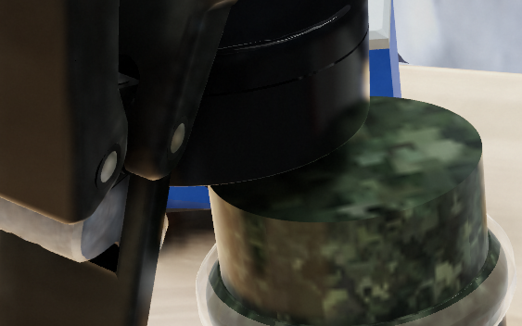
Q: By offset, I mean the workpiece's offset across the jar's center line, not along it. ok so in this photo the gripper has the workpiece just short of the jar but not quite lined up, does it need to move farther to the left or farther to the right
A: farther to the right
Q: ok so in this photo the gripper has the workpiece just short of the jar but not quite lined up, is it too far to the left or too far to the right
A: too far to the left
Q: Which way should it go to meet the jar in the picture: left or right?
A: Right
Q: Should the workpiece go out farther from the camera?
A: No
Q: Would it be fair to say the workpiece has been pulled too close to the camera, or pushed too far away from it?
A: pushed
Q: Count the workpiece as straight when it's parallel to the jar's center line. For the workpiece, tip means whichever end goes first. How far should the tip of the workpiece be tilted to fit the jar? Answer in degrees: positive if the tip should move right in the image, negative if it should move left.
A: +4°
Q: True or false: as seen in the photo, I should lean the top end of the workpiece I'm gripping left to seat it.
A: True
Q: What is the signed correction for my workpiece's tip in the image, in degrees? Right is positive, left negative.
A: 4°
